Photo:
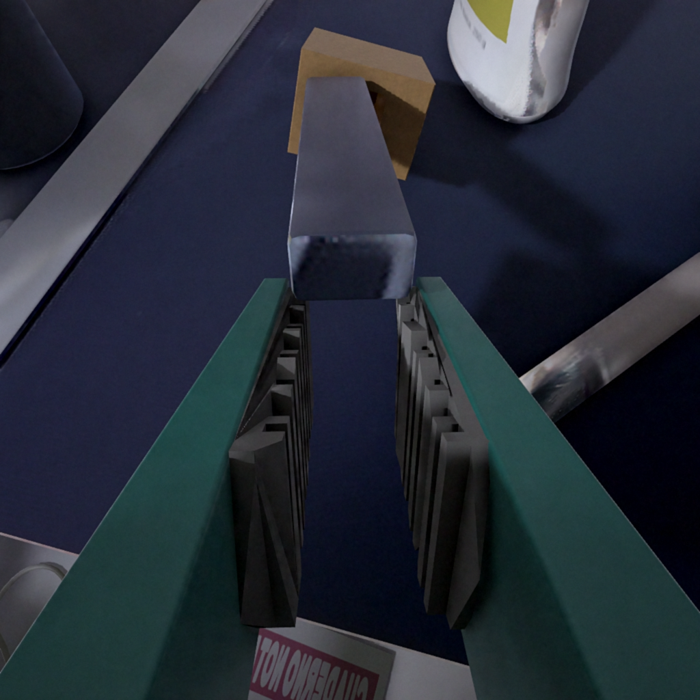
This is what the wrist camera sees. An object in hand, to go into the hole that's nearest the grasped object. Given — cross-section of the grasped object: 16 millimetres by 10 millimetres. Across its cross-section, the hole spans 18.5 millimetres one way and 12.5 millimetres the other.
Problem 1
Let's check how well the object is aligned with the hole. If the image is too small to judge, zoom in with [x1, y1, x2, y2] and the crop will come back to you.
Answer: [250, 0, 440, 190]
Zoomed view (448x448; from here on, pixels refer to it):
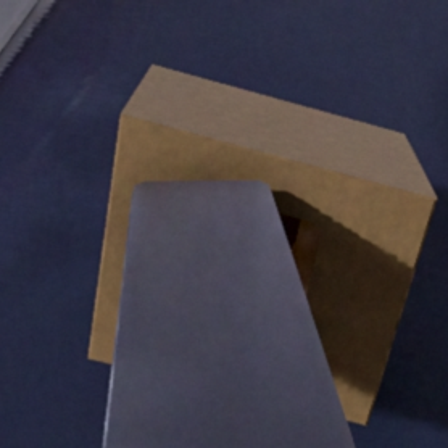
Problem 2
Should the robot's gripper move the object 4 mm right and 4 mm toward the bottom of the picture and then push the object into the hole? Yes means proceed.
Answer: No. Tilt the object's rear end 4° left, pivoting on its leading end. Roll it 13° clockwise, as seen from its rear end. Then make that move, and slide it straight in.
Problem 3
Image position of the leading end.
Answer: [202, 228]
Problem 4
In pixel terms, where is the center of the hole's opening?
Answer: [236, 261]
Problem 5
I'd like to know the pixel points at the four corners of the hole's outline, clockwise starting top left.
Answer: [171, 185], [324, 225], [297, 332], [153, 296]
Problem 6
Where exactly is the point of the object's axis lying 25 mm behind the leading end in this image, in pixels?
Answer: [208, 288]
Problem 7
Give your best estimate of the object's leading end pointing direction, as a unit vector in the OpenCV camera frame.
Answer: [-0.05, -0.65, 0.76]
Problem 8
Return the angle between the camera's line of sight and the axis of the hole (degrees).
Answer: 14°
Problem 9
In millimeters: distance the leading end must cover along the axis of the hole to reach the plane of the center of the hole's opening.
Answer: Hard to tell when looking along the axis: probably 0 to 8 mm. A look from the side would help.
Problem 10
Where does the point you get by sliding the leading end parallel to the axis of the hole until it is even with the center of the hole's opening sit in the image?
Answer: [203, 220]
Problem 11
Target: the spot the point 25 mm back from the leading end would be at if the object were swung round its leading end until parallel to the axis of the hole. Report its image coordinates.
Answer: [189, 289]
